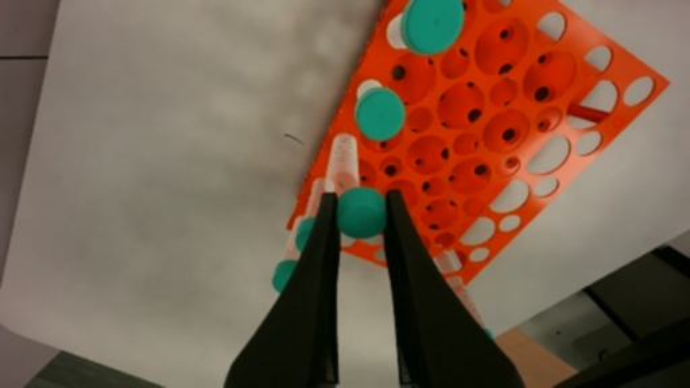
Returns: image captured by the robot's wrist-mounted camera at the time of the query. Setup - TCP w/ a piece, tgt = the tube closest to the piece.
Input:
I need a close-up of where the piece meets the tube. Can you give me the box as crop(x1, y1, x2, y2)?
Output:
crop(270, 140, 410, 280)
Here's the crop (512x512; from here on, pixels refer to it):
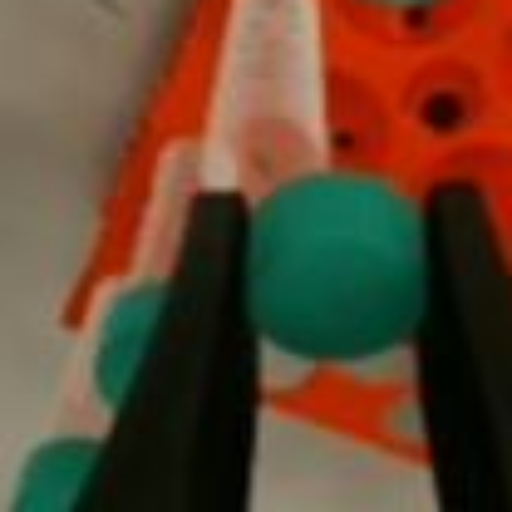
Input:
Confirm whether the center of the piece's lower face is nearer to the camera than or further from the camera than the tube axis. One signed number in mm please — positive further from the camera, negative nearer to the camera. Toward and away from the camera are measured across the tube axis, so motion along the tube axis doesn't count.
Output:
1.9
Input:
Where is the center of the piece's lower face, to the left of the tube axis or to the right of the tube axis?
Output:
Right
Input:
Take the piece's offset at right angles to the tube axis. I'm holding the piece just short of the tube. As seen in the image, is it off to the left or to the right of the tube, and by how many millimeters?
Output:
To the right, 8.7 mm
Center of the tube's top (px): [263, 170]
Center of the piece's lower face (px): [333, 240]
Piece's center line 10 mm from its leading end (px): [336, 300]
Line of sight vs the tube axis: 27 degrees
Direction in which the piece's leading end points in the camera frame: [0.02, -0.63, 0.78]
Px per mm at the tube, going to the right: 7.7
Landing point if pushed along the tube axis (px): [330, 182]
